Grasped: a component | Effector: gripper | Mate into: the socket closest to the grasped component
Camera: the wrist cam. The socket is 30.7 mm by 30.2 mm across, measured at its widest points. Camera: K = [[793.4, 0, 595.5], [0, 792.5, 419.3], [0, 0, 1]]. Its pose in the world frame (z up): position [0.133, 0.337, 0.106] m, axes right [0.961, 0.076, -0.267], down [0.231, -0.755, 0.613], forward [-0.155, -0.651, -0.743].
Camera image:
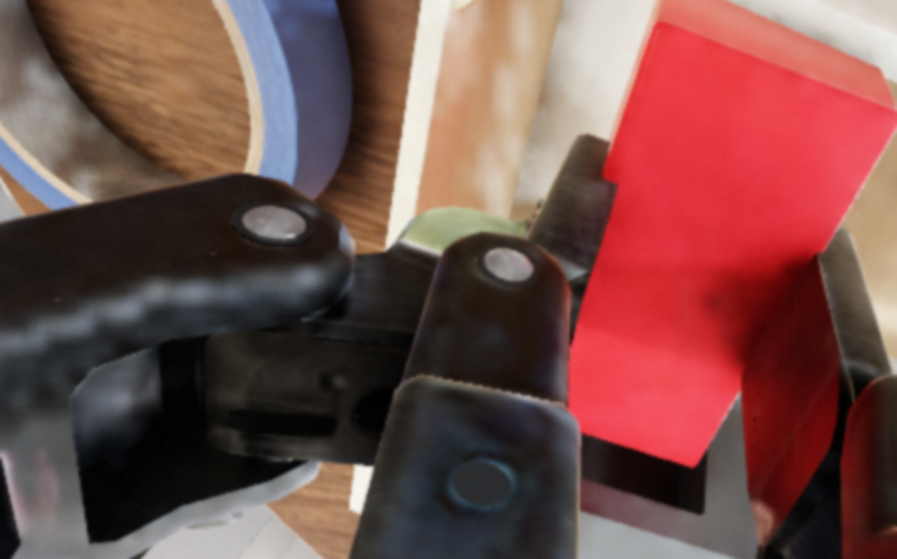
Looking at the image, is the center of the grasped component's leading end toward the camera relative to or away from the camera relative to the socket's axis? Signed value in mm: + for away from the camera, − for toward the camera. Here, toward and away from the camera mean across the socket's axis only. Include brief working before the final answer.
Leading end at (617, 385), socket at (622, 422)
Gap along the axis ≈ 3.8 mm
Pushed straight in, it lands at (611, 401)
Its miss has a component of 14.7 px away from the camera
Scale that way ≈ 3.85 px/mm
Offset = 14.7 / 3.85 = 3.8 mm
Final answer: 3.8
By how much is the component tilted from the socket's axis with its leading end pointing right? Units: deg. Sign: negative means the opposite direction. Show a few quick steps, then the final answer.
Leading end at (617, 385)
50 mm back along its center line: (744, 105)
If it were straight, that would be at (738, 103)
The difference has a component of 5.9 px right
At about 7.9 px/mm, that's 5.9 / 7.9 = 0.7 mm
Its rear end leans asin(0.7 / 50) = 1° that way, so its leading end points left
Final answer: -1
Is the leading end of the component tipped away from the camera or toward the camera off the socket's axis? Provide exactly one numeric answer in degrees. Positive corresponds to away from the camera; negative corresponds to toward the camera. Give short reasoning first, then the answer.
If it were straight, the component would be seen about 51° from end-on
It's seen about 51° from end-on
Its rear end leans 51 - 51 = 0°
Final answer: 0
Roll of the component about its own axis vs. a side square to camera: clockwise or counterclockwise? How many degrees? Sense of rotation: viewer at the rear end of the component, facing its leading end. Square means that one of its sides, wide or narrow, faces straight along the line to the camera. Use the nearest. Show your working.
Across its leading end, its midline runs from (535, 359) to (697, 411)
Square to the camera, that would run from (539, 350) to (696, 421)
So it's rolled about 10° counterclockwise
Final answer: Counterclockwise, 10°
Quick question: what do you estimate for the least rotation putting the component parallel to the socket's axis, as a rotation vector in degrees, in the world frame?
[0, 0, 1]
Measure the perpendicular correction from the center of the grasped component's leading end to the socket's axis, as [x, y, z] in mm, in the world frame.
[3.1, -0.7, 3.9]
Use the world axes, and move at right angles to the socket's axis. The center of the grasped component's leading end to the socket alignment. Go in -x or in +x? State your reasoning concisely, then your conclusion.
Move right ≈ 3.2 mm, along [0.98, -0.22, 0.02]
Move away from the camera ≈ -3.8 mm, along [0.02, 0.00, -1.00]
x: 3.2 × 0.98 + -3.8 × 0.02 = 3.1 mm
Final answer: +x
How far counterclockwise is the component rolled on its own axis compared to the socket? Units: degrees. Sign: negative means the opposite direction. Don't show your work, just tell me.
1
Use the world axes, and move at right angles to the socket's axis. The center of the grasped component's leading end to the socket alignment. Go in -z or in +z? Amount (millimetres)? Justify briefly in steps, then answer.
Move right ≈ 3.2 mm, along [0.98, -0.22, 0.02]
Move away from the camera ≈ -3.8 mm, along [0.02, 0.00, -1.00]
z: 3.2 × 0.02 + -3.8 × -1.0 = 3.9 mm
Final answer: +z, 3.9 mm
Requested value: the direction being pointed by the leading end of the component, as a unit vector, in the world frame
[-0.23, -0.97, 0.01]
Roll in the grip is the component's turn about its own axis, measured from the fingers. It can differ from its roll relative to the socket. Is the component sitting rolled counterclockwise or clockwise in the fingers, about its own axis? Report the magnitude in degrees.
Counterclockwise, 1°
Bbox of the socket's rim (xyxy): [515, 341, 710, 516]
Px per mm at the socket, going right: 6.0
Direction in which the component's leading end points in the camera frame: [-0.30, 0.68, 0.66]
